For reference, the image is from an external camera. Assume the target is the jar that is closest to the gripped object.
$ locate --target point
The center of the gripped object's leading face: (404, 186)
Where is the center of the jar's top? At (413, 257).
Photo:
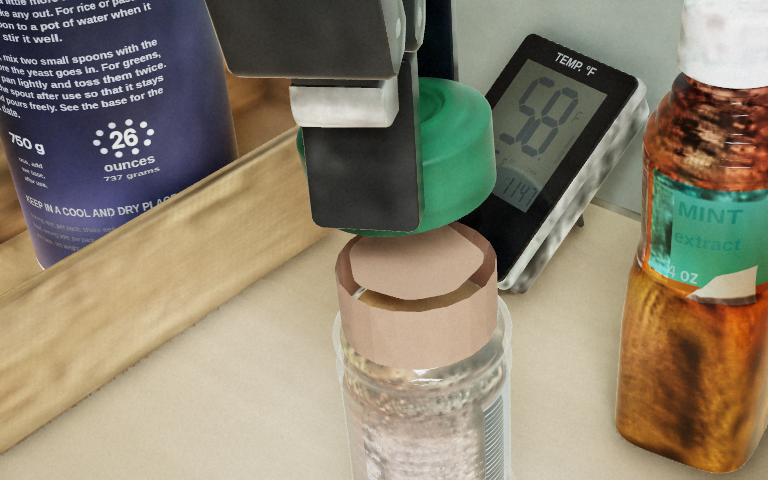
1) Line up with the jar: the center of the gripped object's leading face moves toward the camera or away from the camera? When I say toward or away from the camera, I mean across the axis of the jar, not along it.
toward

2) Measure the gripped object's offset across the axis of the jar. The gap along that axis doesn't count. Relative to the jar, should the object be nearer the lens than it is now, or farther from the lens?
Nearer

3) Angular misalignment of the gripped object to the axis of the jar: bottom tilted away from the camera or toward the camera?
toward

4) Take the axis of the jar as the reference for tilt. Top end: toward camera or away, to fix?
toward

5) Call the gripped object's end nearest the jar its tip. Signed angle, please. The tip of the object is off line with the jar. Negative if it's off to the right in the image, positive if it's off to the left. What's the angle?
-5°

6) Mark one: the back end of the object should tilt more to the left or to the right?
right
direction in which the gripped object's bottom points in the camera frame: [0.16, 0.83, 0.54]

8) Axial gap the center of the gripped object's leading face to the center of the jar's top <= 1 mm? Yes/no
no
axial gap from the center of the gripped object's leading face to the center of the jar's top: 14.9 mm
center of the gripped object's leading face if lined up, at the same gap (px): (409, 200)
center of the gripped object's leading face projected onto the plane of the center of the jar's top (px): (408, 242)
